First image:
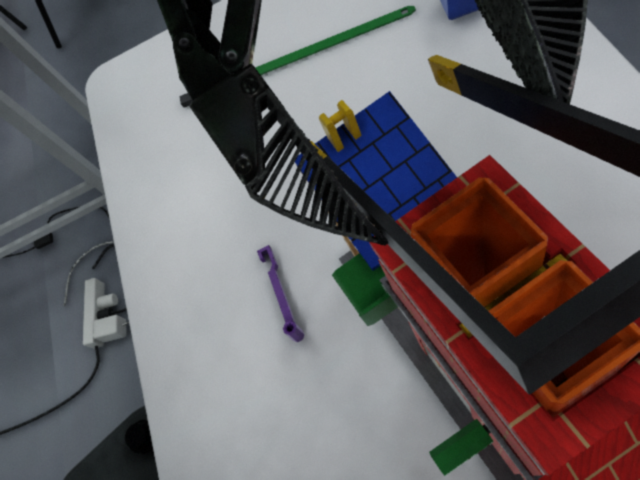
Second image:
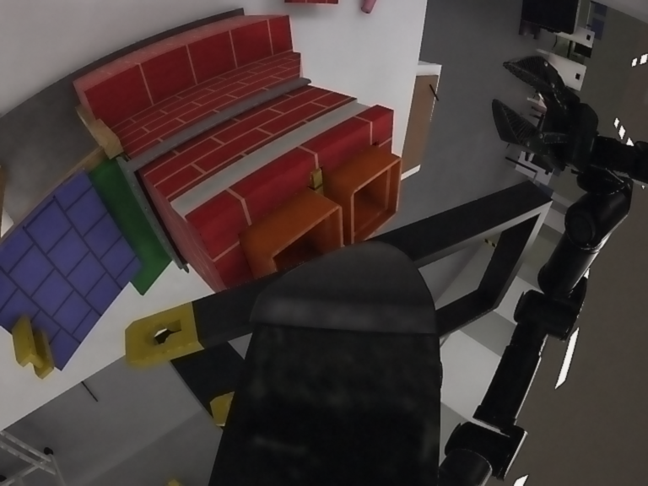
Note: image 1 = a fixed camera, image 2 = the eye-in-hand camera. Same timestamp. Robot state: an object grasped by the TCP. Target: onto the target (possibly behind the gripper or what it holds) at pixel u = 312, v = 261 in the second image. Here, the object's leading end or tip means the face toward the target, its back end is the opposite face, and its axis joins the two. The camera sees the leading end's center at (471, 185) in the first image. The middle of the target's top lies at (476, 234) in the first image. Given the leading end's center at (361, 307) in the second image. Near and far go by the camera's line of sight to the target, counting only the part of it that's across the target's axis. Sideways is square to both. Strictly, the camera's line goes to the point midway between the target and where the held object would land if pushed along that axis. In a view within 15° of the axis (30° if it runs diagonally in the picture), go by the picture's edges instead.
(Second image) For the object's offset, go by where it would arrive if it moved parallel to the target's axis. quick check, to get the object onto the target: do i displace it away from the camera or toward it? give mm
away from the camera, 4 mm
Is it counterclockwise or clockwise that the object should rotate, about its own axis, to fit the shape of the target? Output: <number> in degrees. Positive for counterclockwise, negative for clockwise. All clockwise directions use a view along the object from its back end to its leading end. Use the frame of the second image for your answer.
0
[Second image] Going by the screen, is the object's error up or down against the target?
The error is down on the screen.
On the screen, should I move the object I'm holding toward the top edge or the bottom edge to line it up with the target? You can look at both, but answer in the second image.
top
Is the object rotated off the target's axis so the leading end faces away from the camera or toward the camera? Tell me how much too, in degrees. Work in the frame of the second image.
away, 12°
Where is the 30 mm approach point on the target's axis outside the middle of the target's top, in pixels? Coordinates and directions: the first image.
(475, 201)
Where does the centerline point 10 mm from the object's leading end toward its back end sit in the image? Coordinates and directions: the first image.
(463, 164)
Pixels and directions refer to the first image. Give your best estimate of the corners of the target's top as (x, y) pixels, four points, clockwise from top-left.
(405, 227), (484, 171), (554, 241), (467, 302)
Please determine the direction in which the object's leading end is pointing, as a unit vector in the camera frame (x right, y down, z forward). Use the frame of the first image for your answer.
[0.44, 0.67, 0.60]
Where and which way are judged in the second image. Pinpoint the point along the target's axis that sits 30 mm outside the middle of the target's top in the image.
(364, 298)
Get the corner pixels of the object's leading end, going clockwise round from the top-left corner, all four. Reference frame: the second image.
(122, 324), (529, 179), (483, 289), (211, 402)
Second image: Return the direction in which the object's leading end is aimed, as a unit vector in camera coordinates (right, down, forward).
[-0.37, -0.65, 0.66]
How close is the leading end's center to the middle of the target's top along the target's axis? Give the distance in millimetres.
33 mm
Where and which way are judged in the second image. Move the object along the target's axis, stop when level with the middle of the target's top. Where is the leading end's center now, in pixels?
(303, 264)
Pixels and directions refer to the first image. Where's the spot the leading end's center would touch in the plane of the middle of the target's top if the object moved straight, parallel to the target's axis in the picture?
(473, 222)
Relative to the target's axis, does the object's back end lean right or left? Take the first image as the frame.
left
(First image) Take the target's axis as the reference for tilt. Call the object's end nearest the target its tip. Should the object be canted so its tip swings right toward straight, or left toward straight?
Left
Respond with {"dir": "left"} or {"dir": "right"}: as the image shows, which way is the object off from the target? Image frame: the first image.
{"dir": "left"}
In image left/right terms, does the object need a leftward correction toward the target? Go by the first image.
No
